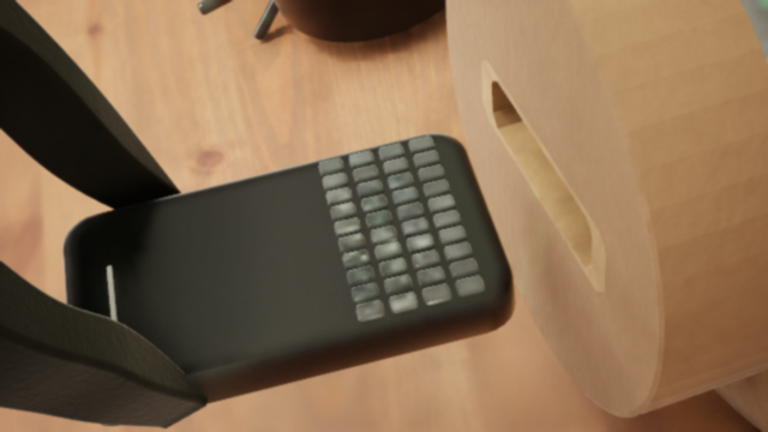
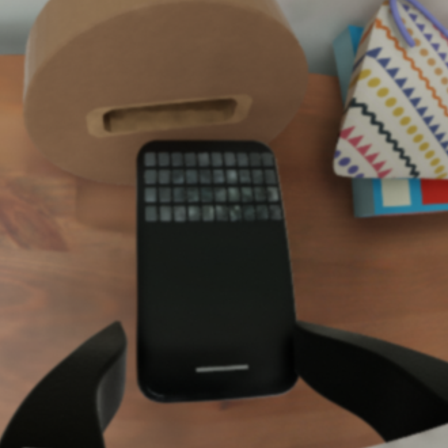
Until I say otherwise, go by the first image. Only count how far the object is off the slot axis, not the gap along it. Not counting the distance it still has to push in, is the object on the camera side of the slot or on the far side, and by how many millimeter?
On the camera side, 8 mm.

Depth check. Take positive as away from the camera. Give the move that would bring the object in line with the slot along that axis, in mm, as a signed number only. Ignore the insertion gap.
+8

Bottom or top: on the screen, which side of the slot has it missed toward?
bottom

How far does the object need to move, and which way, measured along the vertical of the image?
8 mm toward the top

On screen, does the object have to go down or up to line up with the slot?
Up

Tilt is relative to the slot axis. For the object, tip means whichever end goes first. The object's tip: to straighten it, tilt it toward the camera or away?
Away, by 7°.

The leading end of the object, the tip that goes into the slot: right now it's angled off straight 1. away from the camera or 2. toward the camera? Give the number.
2

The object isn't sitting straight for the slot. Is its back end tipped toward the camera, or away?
Away

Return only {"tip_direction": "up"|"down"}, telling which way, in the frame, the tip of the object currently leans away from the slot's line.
{"tip_direction": "down"}

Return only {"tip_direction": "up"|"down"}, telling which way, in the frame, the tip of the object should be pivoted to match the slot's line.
{"tip_direction": "up"}
